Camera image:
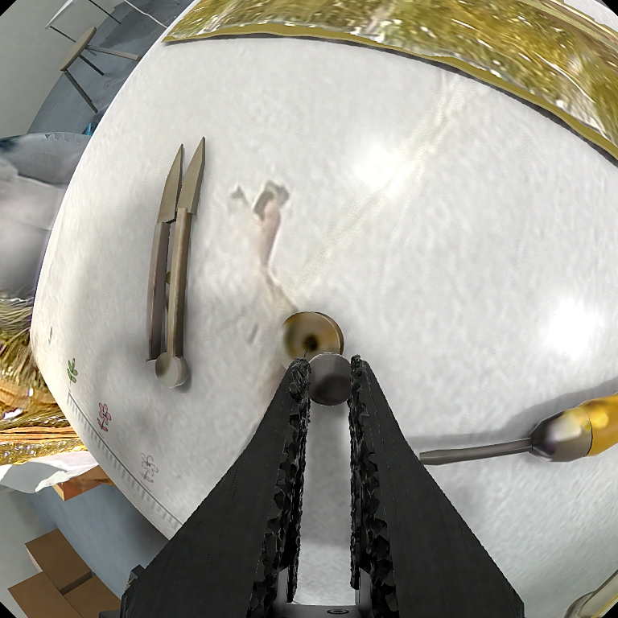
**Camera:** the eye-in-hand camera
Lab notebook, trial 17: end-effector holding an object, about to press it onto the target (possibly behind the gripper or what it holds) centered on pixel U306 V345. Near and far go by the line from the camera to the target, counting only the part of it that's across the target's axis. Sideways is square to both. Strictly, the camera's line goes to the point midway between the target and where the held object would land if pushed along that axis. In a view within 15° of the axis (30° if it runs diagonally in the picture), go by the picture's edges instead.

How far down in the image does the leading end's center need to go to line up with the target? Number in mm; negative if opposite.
-13.4
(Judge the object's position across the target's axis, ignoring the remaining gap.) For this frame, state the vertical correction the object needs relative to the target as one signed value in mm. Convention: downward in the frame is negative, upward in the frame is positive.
+13.4 mm
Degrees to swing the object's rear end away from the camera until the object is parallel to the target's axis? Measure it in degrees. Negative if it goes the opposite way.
12
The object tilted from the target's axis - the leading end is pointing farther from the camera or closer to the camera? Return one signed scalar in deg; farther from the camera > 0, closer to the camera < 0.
12
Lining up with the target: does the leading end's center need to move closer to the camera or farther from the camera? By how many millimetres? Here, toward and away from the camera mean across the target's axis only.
3.1 mm farther
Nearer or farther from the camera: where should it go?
farther
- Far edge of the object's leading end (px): x=307, y=391
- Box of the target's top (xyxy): [275, 311, 339, 378]
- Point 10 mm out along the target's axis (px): x=296, y=348
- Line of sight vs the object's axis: 11°
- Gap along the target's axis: 5.5 mm
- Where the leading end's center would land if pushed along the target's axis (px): x=333, y=374
